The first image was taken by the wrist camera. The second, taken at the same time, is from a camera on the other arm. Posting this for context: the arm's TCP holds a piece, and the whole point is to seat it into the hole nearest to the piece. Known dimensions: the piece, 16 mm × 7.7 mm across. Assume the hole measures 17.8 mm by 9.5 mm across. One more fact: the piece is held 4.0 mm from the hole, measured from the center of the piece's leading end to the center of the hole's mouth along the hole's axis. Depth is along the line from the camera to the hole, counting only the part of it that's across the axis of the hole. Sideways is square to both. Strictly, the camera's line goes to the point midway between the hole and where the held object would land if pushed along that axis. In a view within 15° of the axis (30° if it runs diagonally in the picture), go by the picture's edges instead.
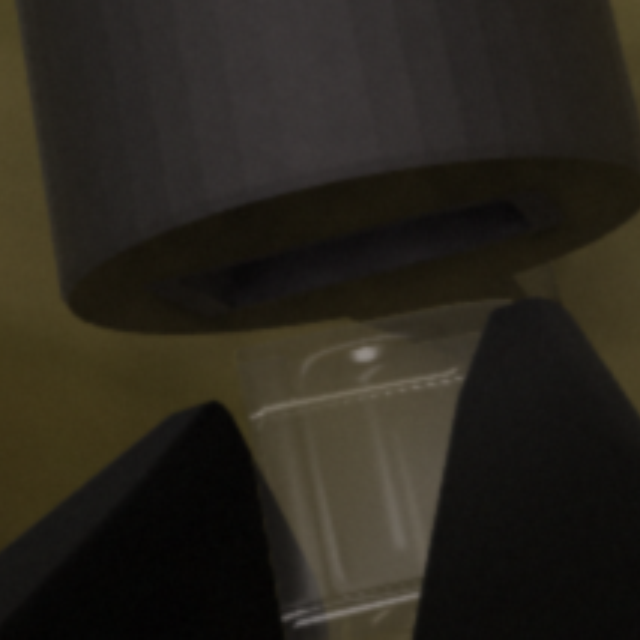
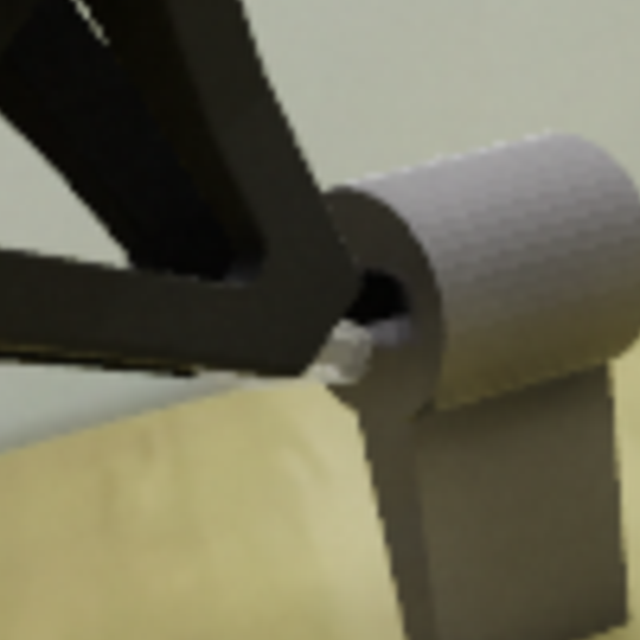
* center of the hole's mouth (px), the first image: (361, 255)
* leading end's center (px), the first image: (378, 340)
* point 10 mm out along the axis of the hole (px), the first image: (399, 439)
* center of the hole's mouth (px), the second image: (363, 306)
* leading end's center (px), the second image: (332, 342)
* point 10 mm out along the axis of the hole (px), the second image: (286, 329)
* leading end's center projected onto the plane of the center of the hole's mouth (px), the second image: (363, 332)
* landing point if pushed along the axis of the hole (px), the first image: (364, 270)

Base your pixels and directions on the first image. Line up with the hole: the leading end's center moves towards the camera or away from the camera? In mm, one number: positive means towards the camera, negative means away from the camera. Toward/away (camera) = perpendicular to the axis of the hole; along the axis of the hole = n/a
+3.7

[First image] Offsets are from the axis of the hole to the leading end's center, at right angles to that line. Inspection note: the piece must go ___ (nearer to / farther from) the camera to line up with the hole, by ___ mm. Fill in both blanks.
Nearer to, 3.7 mm

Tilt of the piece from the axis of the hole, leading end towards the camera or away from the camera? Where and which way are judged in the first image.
away

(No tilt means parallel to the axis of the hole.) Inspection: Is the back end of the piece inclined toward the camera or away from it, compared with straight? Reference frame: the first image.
The back end is inclined 16° toward the camera.

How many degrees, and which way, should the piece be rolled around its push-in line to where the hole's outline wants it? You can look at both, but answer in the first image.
14° counterclockwise.

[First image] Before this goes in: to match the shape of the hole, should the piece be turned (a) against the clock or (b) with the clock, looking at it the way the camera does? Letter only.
a

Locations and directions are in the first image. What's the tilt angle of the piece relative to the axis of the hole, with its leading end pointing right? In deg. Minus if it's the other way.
-1

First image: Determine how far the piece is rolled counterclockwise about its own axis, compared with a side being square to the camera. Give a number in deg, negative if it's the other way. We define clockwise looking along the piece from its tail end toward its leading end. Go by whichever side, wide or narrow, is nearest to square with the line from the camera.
-2

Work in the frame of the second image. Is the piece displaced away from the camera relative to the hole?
Yes
